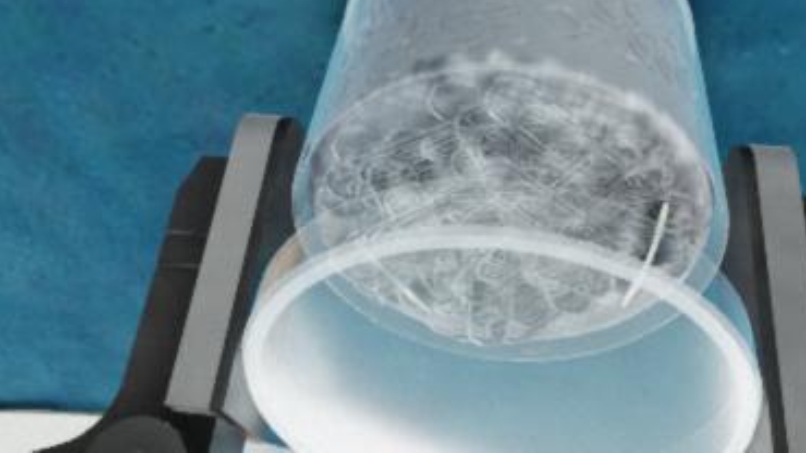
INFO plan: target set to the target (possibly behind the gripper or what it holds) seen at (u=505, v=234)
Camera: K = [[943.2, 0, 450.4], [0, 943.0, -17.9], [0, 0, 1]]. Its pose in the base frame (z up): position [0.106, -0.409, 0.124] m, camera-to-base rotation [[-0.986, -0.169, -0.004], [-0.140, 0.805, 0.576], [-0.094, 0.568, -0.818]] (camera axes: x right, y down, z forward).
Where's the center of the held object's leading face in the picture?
(498, 348)
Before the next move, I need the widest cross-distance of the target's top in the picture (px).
442 px
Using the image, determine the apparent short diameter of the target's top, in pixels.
295 px
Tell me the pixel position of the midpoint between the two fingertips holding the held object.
(509, 171)
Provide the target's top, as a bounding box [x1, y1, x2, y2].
[289, 67, 728, 364]
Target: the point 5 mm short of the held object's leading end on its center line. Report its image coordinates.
(495, 387)
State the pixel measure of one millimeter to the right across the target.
7.6
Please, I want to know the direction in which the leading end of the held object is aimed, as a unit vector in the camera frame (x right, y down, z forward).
[0.11, -0.58, 0.81]
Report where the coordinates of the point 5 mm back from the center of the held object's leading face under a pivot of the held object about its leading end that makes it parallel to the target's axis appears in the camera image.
(496, 386)
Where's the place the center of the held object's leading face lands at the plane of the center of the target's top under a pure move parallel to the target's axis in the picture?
(504, 247)
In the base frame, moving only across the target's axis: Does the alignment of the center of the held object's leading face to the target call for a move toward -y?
Yes
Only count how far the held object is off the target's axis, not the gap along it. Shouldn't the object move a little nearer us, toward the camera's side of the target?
Yes
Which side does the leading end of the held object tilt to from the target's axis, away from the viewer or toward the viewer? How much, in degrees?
Toward, 1 degree
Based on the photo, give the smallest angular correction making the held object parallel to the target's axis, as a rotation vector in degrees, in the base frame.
[1, -1, 0]
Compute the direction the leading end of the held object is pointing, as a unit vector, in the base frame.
[-0.01, -0.01, -1.00]
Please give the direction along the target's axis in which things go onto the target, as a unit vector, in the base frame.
[0.00, 0.00, -1.00]
